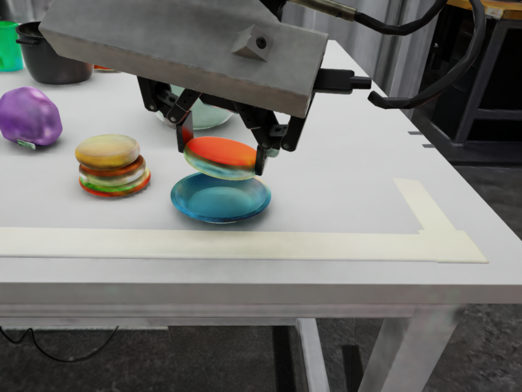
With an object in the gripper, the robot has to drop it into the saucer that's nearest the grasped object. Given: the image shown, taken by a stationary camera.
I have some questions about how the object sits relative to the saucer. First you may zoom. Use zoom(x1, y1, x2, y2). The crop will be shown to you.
zoom(140, 70, 330, 260)
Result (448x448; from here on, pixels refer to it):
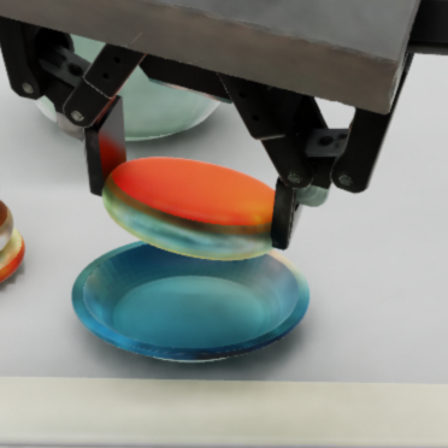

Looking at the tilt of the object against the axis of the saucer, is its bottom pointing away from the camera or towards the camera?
Towards

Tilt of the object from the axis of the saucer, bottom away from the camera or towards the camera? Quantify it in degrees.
Towards, 6°

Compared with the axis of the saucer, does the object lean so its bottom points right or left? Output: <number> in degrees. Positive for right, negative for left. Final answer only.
-10

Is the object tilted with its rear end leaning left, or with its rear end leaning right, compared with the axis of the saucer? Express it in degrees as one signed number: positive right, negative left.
+10

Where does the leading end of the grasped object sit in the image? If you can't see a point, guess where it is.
(191, 228)

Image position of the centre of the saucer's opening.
(191, 289)

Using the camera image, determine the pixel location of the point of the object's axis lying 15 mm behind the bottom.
(198, 193)

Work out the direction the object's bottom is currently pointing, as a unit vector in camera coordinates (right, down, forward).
[-0.22, 0.88, 0.42]

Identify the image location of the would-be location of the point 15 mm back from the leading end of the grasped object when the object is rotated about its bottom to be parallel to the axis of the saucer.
(191, 194)

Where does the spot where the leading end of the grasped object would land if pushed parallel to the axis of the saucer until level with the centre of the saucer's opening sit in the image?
(191, 289)

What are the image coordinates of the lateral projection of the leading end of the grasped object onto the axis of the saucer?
(191, 228)
